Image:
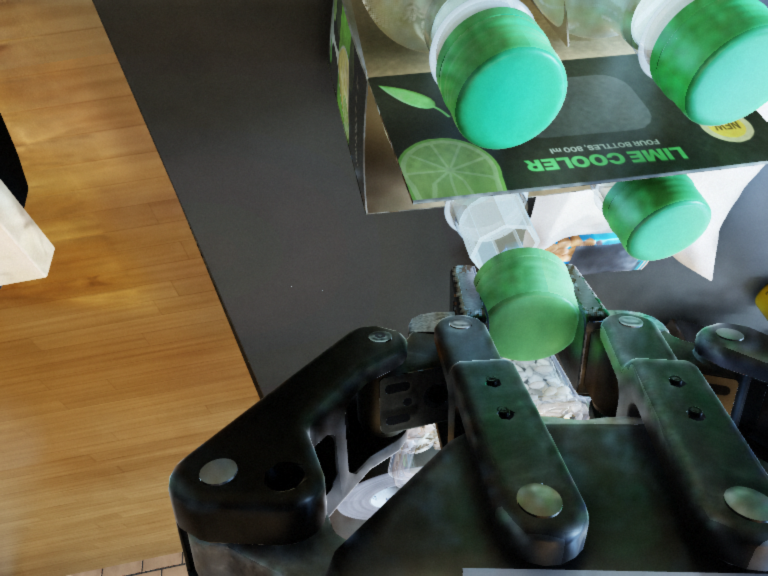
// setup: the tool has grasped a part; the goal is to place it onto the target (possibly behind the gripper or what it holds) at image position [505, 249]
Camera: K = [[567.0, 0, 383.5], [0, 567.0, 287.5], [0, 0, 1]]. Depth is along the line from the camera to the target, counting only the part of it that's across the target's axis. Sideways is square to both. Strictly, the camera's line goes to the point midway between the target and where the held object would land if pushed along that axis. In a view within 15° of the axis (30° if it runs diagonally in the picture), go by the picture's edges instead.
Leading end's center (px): (520, 284)
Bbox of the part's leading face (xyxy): [473, 246, 569, 318]
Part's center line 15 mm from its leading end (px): (529, 323)
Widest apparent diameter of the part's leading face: 97 px
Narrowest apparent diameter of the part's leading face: 70 px
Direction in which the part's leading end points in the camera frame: [0.03, -0.66, 0.75]
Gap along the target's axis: 14 mm
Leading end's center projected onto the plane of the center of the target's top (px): (505, 248)
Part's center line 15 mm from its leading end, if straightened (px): (538, 329)

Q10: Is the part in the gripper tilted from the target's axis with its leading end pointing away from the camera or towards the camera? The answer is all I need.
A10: Away

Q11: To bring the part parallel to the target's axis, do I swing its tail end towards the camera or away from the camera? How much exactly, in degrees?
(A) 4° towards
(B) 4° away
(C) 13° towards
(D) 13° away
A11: D

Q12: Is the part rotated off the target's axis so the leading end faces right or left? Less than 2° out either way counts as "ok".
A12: Right
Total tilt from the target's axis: 15°
